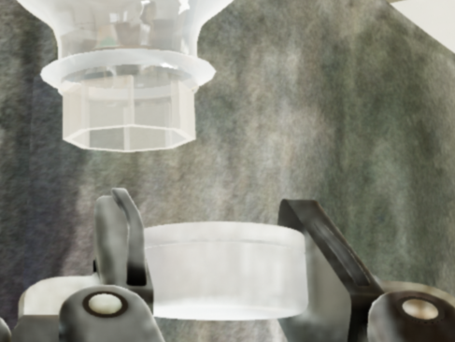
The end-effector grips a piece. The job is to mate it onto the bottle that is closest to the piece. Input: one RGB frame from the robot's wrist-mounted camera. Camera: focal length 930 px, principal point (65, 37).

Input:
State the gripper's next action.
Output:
Tilt the piece's back end 3 degrees further from the camera, pivoting on its leading end. Shift the piece 14 mm to the left and 3 mm further from the camera. Then push it straight on.
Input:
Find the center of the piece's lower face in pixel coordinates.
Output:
(215, 237)
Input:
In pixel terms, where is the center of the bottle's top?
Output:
(129, 139)
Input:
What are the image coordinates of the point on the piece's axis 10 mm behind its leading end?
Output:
(217, 299)
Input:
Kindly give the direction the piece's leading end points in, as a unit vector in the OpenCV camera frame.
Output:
[0.02, -0.93, 0.37]
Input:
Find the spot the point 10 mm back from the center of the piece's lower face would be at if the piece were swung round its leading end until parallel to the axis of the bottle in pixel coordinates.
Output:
(218, 299)
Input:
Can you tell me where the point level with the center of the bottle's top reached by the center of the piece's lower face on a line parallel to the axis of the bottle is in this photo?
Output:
(210, 134)
